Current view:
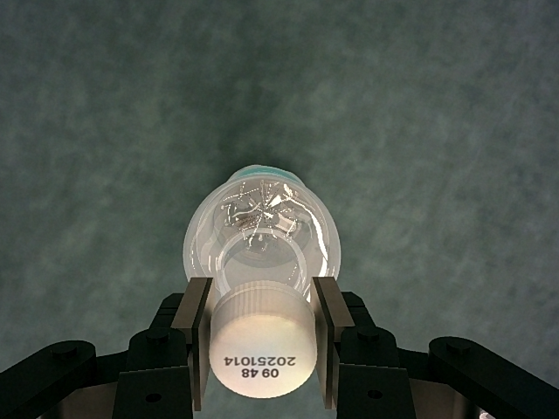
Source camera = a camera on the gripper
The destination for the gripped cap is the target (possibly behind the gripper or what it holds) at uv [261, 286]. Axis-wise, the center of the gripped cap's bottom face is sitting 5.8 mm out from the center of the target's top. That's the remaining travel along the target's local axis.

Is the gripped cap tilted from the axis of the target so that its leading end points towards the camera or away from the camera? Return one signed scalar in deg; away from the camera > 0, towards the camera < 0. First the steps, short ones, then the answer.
If it were straight, the gripped cap would be seen about 20° from end-on
It's seen about 37° from end-on
Its back end leans 37 - 20 = 17° away from the camera, so its leading end points towards the camera
Answer: -17

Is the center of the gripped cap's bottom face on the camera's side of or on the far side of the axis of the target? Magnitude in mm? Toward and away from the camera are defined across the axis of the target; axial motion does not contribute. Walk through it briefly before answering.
Leading end at [263, 324], target at [261, 286]
Gap along the axis ≈ 5.8 mm
Pushed straight on, it lands at [263, 317]
Its miss has a component of 31.3 px away from the camera
Scale that way ≈ 3.2 px/mm
Offset = 31.3 / 3.2 = 9.8 mm
Answer: Far side, 9.8 mm

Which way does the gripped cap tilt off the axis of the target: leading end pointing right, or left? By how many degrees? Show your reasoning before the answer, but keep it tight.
Leading end at [263, 324]
10 mm back along its center line: [263, 347]
If it were straight, that would be at [263, 337]
The difference has a component of 0.5 px right
At about 3.66 px/mm, that's 0.5 / 3.66 = 0.1 mm
Its back end leans asin(0.1 / 10) = 1° that way, so its leading end points left
Answer: Left, 1 degree

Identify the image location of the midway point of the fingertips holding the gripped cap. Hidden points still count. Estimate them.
[262, 315]

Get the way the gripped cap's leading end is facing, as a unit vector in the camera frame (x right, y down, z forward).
[-0.03, -0.42, 0.91]
